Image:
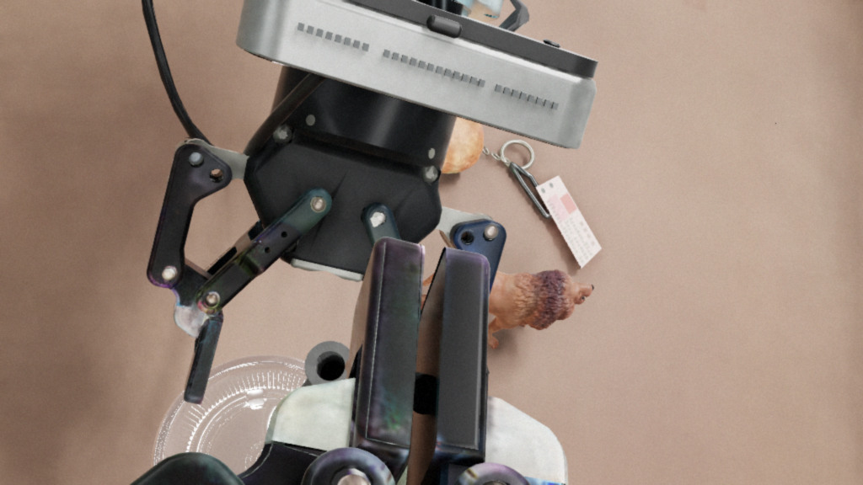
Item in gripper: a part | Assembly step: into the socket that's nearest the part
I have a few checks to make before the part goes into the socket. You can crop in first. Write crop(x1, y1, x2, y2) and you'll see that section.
crop(300, 320, 430, 450)
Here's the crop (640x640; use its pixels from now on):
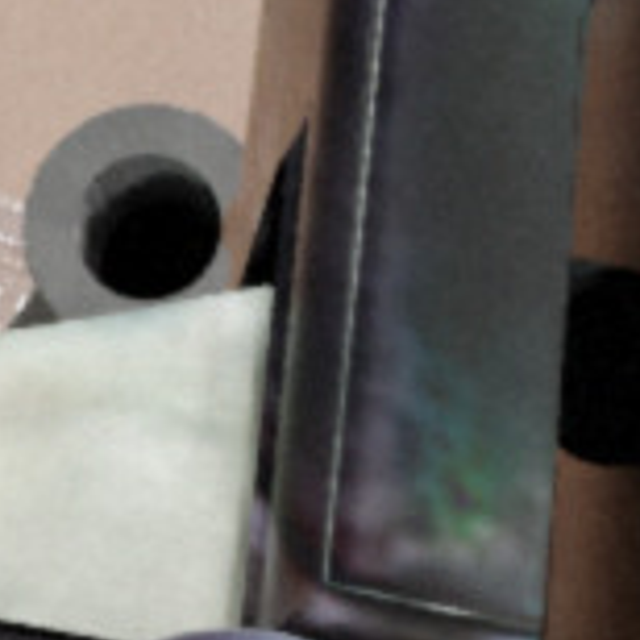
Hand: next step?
Swing the part's tail end 5° left and 7° up in the image, pivoting on its leading end. Move the part 9.4 mm left and 3.2 mm up in the image. Then guide it straight in.
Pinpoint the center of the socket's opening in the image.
(148, 226)
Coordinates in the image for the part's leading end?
(264, 229)
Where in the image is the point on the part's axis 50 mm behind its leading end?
(313, 248)
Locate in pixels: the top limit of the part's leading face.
(265, 186)
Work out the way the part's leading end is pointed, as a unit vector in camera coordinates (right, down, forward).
[-0.14, 0.11, 0.98]
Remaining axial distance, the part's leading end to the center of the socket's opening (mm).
Hard to tell from nearly end-on: roughly 7 to 43 mm. A side view would help.
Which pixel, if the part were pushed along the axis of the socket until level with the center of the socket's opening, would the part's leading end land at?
(273, 270)
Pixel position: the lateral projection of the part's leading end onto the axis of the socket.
(126, 182)
